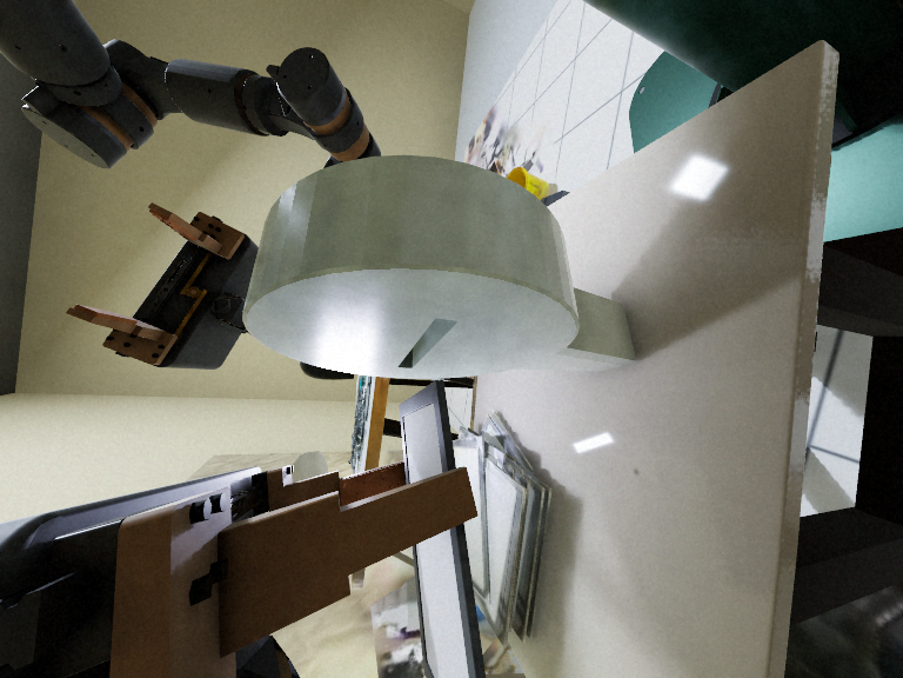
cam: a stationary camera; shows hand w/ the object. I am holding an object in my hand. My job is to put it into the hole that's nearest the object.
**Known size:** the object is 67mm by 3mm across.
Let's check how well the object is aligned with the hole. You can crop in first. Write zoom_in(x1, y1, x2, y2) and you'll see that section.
zoom_in(80, 168, 590, 678)
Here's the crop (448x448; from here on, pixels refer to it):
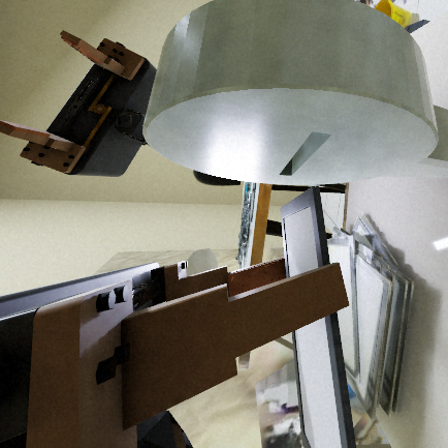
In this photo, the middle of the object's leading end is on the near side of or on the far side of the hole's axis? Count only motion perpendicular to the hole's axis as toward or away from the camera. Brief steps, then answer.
Leading end at [295, 198], hole at [299, 159]
Gap along the axis ≈ 19.3 mm
Pushed straight in, it lands at [296, 162]
Its miss has a component of 3.1 px to the far side
Scale that way ≈ 0.55 px/mm
Offset = 3.1 / 0.55 = 5.6 mm
Answer: Far side
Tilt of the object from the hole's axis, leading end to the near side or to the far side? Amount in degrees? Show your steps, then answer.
Leading end at [295, 198]
50 mm back along its center line: [307, 310]
If it were straight, that would be at [292, 312]
The difference has a component of 0.6 px to the far side
At about 0.6 px/mm, that's 0.6 / 0.6 = 1.0 mm
Its back end leans asin(1.0 / 50) = 1° that way, so its leading end points to the near side
Answer: 1 deg to the near side
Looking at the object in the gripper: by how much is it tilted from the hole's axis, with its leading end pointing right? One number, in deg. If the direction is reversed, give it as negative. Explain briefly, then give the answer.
Leading end at [295, 198]
50 mm back along its center line: [307, 310]
If it were straight, that would be at [292, 312]
The difference has a component of 15.3 px right
At about 2.25 px/mm, that's 15.3 / 2.25 = 6.8 mm
Its back end leans asin(6.8 / 50) = 8° that way, so its leading end points left
Answer: -8
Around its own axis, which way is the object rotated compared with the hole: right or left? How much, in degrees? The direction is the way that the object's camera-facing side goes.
1 deg right
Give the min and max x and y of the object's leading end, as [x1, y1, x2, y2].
[280, 185, 319, 207]
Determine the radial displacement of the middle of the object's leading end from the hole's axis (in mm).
5.7
